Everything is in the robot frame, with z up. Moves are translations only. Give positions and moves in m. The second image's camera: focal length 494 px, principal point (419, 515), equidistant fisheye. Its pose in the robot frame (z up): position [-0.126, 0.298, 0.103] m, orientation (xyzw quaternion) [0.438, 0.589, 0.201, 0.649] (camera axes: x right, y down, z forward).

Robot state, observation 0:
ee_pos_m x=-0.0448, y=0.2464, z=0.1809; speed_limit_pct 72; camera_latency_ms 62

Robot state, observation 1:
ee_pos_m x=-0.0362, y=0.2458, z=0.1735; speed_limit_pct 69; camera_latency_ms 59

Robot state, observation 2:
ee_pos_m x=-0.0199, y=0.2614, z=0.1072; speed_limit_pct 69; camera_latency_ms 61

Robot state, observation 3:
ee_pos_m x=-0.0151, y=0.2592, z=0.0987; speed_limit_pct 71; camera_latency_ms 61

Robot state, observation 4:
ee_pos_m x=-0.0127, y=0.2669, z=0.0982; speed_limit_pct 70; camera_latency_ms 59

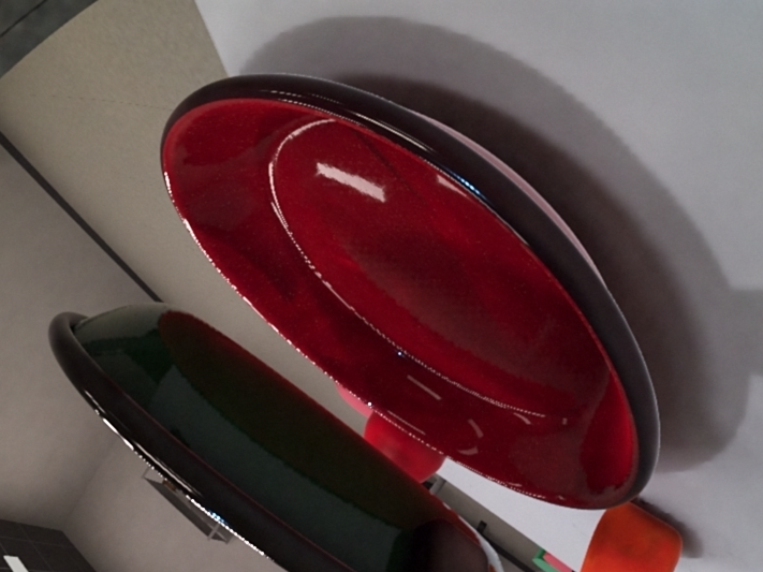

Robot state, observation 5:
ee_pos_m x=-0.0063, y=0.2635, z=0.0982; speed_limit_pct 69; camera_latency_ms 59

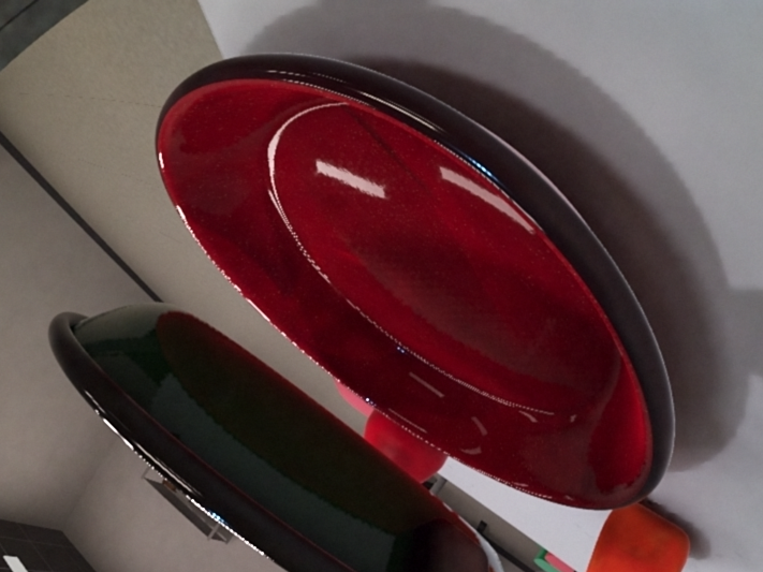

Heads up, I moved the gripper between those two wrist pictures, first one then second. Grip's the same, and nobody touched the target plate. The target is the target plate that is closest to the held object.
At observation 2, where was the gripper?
x=-0.0199, y=0.2614, z=0.1072
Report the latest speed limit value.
69%
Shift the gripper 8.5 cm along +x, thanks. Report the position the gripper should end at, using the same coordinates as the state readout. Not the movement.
x=0.0787, y=0.2635, z=0.0982
